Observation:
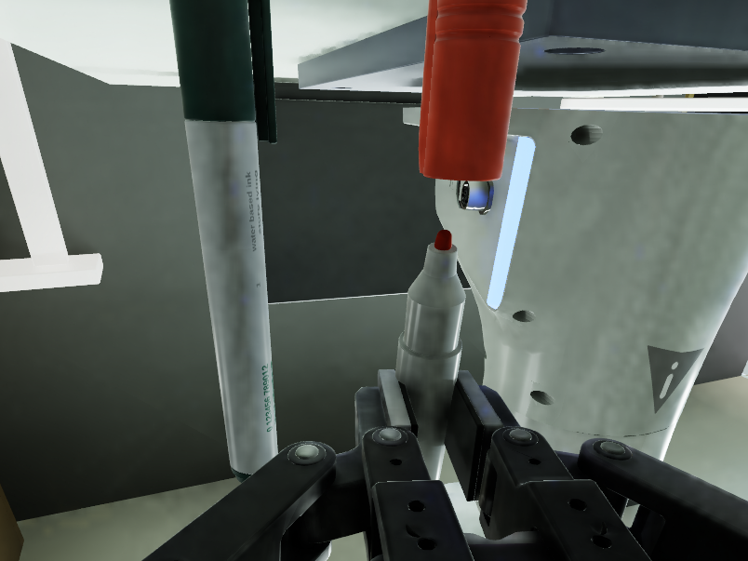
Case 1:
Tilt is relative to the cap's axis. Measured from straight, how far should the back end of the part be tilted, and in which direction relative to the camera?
10.6°, toward the camera

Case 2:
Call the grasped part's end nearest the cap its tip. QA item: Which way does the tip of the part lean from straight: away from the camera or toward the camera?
The tip leans 10.6° toward the camera.

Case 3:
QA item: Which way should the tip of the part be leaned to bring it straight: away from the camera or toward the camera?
The tip should be leaned 10.6° away from the camera.

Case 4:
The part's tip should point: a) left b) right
a

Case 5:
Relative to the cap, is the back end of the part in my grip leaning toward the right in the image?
No

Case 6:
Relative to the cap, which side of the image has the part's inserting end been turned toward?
Right

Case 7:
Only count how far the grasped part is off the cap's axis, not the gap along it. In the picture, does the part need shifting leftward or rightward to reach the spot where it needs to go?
It needs shifting rightward.
